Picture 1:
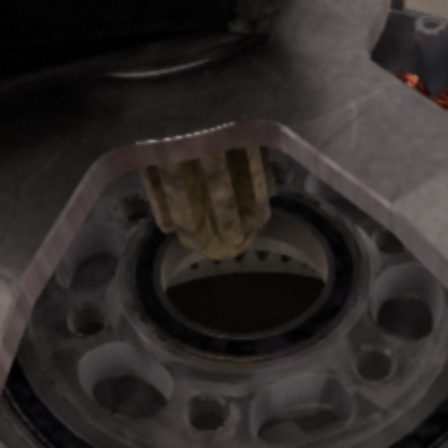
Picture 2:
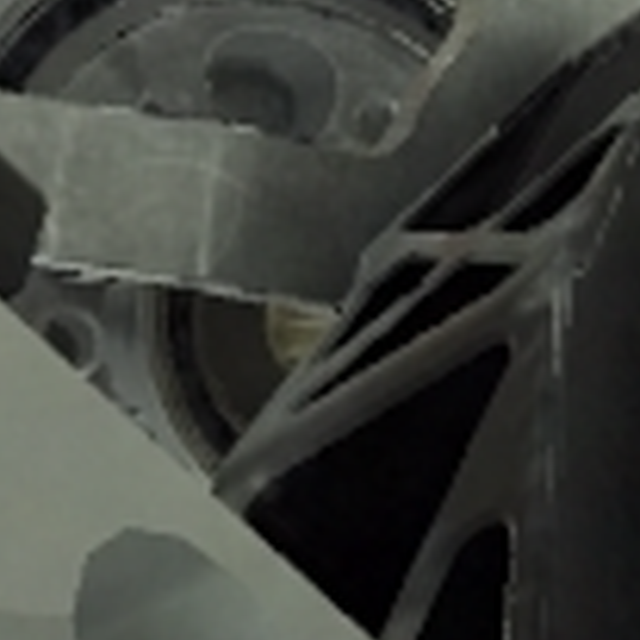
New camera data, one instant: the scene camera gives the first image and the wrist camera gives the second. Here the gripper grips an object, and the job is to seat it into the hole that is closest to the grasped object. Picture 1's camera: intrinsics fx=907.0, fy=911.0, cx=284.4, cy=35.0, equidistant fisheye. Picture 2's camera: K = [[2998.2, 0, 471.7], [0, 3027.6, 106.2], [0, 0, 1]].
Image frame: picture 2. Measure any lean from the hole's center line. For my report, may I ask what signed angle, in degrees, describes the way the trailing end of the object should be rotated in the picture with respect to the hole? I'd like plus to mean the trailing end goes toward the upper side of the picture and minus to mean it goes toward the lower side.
+8°
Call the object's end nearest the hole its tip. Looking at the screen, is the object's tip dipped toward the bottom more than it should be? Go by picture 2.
No
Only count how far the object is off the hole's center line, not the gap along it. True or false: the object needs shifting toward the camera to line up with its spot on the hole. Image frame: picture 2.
False
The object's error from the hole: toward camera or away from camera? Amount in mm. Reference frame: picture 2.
Toward camera, 2.4 mm.
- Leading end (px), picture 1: (222, 232)
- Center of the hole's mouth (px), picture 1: (243, 266)
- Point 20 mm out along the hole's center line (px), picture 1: (233, 88)
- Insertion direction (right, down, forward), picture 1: [0.01, 0.83, 0.55]
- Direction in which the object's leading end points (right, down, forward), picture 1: [0.10, 0.76, 0.65]
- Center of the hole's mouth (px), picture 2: (320, 333)
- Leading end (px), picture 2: (310, 322)
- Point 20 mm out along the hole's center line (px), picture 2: (534, 255)
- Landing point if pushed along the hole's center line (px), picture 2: (283, 333)
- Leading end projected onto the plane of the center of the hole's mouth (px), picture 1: (224, 253)
